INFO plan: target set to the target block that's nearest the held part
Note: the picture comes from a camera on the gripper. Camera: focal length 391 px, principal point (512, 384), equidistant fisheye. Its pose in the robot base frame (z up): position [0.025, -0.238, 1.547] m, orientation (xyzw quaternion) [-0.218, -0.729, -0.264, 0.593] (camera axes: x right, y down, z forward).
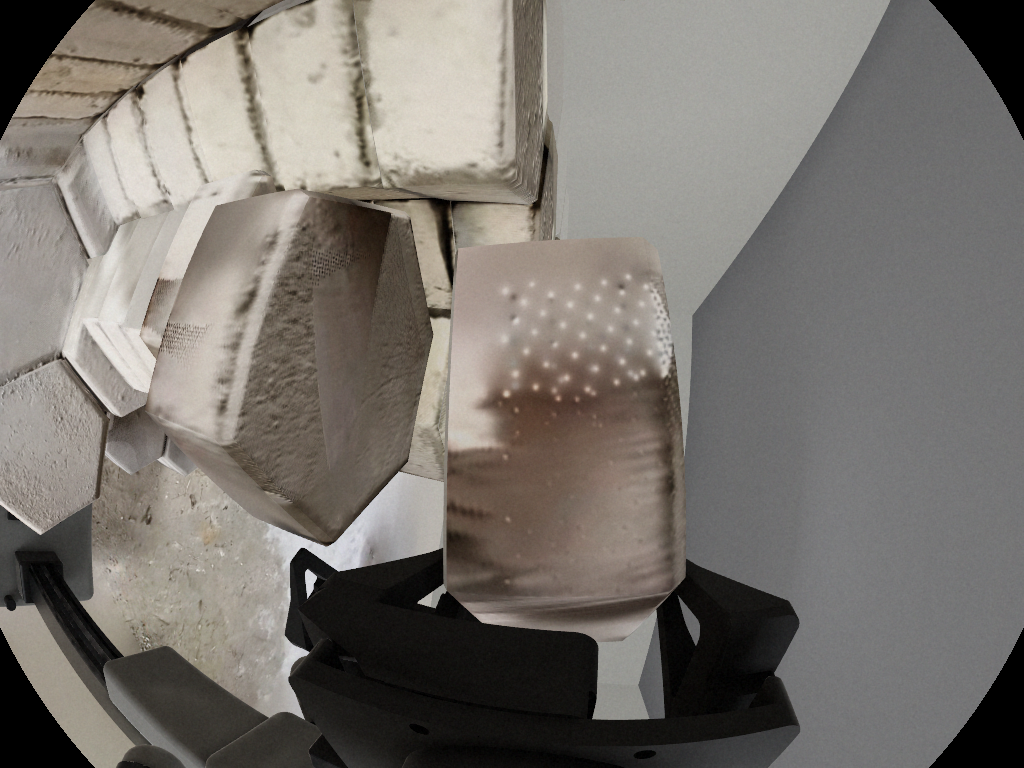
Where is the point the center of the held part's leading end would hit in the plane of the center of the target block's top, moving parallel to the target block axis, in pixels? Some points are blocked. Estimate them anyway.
(362, 417)
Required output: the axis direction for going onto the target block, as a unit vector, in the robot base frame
[0.00, 0.00, -1.00]
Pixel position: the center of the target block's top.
(367, 366)
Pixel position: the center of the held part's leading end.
(500, 441)
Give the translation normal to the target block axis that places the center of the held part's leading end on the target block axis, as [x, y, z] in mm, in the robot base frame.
[-20.2, -24.5, 0.0]
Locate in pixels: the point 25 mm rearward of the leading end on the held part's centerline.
(545, 440)
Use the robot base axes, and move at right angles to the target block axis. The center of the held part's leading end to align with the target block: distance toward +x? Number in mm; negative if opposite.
-20.2
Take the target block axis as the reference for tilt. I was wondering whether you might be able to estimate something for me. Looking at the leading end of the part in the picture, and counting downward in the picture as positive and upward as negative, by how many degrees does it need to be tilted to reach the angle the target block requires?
-9°
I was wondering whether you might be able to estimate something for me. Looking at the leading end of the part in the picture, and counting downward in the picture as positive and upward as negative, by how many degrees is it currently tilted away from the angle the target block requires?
+9°
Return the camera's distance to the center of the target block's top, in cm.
24.3 cm
